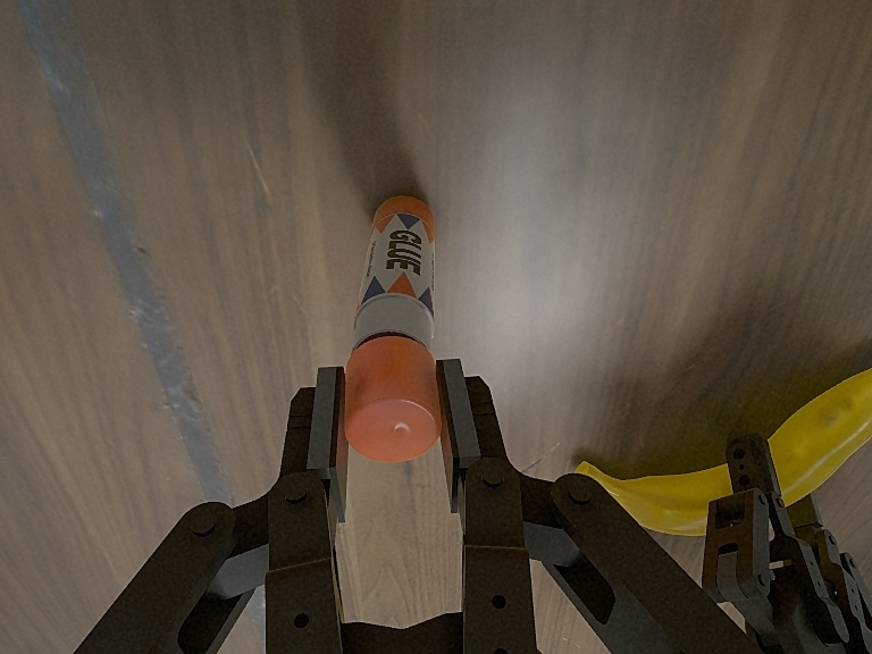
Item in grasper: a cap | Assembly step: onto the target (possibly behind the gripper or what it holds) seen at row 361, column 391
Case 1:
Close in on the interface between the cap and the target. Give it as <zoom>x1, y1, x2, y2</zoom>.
<zoom>250, 260, 440, 450</zoom>
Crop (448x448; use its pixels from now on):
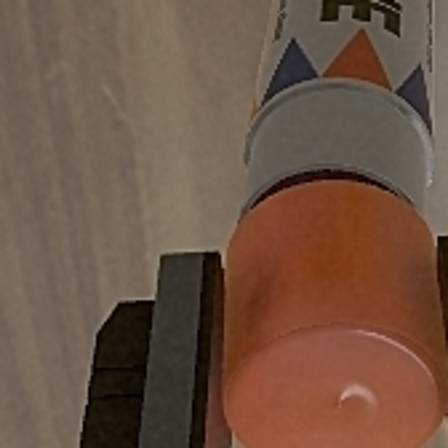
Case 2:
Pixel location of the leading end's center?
(331, 263)
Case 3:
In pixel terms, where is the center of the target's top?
(331, 240)
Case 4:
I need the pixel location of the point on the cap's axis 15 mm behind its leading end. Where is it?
(335, 345)
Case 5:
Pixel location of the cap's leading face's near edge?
(339, 179)
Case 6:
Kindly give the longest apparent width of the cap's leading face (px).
211
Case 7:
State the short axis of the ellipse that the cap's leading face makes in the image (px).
160
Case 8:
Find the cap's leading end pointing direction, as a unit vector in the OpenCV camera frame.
[-0.09, -0.59, 0.80]
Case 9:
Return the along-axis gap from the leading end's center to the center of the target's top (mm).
4.1
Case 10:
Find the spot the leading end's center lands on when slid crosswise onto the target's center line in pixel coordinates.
(329, 260)
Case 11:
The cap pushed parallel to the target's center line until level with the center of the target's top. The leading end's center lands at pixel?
(333, 242)
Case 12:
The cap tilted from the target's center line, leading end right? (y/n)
No
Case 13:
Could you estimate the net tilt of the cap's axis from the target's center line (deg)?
5
